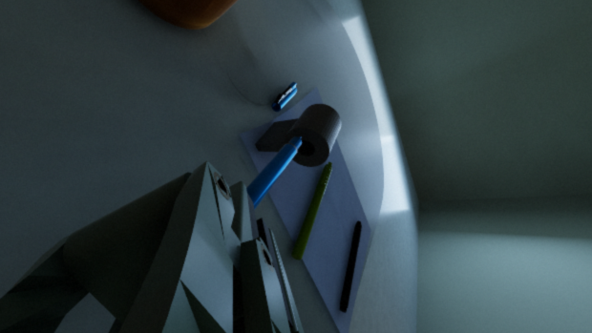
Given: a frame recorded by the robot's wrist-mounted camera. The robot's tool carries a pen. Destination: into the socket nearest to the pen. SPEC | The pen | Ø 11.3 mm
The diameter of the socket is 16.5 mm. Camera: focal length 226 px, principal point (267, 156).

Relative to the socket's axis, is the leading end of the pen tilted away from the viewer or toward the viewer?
away

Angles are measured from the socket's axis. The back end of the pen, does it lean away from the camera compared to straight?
No

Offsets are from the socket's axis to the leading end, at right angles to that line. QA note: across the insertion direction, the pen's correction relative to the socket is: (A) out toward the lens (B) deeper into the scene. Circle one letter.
B

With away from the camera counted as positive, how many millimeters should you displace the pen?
9.8 mm
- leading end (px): (300, 137)
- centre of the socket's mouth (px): (305, 148)
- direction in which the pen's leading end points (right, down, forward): [0.44, -0.47, 0.76]
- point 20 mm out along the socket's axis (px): (297, 162)
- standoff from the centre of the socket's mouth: 2.9 mm
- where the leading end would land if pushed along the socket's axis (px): (301, 135)
